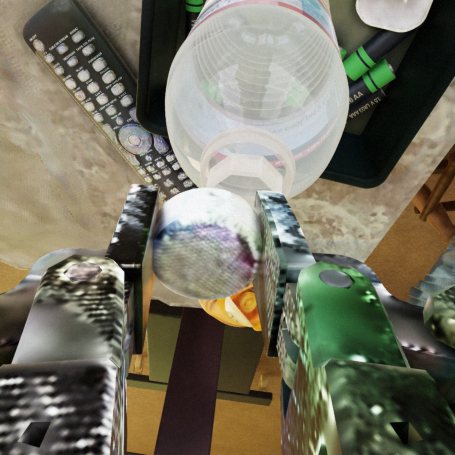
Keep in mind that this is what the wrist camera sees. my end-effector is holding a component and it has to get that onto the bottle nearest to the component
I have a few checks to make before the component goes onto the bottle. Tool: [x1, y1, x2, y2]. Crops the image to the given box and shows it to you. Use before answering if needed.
[110, 80, 360, 330]
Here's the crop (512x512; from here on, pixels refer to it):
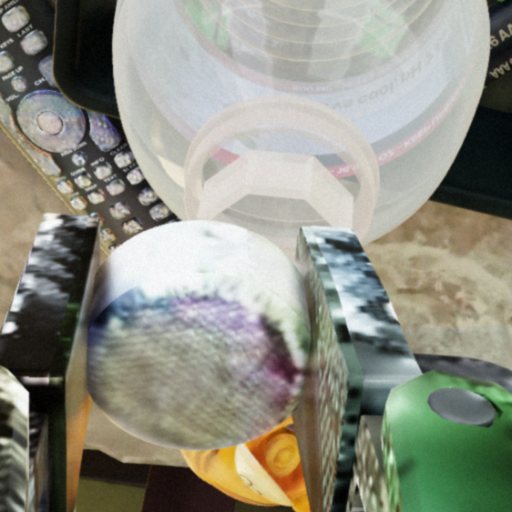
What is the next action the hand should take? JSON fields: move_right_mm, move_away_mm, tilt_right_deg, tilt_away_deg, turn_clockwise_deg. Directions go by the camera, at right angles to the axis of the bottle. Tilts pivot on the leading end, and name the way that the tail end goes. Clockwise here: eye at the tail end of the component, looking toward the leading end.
{"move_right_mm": 7.7, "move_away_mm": -0.5, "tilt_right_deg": -7, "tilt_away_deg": 9, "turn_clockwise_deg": 0}
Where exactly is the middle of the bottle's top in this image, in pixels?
(272, 249)
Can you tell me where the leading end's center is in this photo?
(198, 315)
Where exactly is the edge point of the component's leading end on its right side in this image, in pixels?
(308, 325)
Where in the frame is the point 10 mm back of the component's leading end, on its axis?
(198, 369)
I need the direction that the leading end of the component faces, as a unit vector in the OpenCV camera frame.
[-0.04, -0.59, 0.81]
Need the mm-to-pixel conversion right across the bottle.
7.6
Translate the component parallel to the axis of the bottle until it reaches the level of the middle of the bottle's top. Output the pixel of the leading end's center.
(214, 242)
